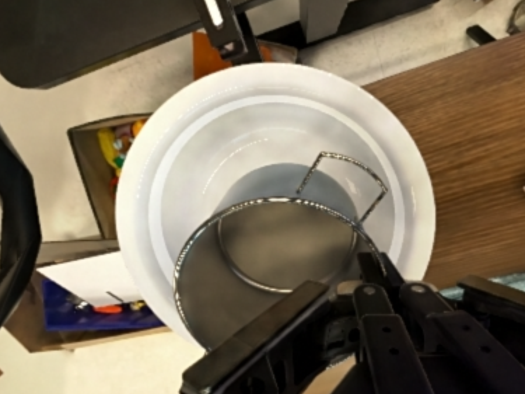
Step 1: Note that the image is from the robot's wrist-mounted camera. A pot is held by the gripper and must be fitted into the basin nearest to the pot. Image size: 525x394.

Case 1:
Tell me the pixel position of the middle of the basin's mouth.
(274, 232)
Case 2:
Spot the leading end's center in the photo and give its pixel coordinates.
(287, 233)
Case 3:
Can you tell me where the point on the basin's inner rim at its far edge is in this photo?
(254, 354)
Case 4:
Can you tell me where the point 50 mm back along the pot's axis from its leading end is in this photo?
(282, 278)
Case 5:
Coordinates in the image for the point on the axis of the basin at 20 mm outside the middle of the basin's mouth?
(272, 243)
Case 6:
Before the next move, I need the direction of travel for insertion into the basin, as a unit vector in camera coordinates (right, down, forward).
[0.00, -0.30, 0.95]
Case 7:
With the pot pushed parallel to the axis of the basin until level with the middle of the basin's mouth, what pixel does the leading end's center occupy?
(287, 227)
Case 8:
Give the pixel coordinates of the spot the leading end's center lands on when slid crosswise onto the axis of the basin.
(273, 238)
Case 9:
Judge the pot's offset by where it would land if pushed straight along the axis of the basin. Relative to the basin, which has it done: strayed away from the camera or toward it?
toward
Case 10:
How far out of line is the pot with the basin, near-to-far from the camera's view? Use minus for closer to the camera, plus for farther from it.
-5 mm
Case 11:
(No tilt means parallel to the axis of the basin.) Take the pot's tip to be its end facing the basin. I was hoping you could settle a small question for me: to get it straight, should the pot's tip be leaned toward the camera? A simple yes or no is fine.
No
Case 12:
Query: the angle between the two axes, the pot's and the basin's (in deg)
6 degrees
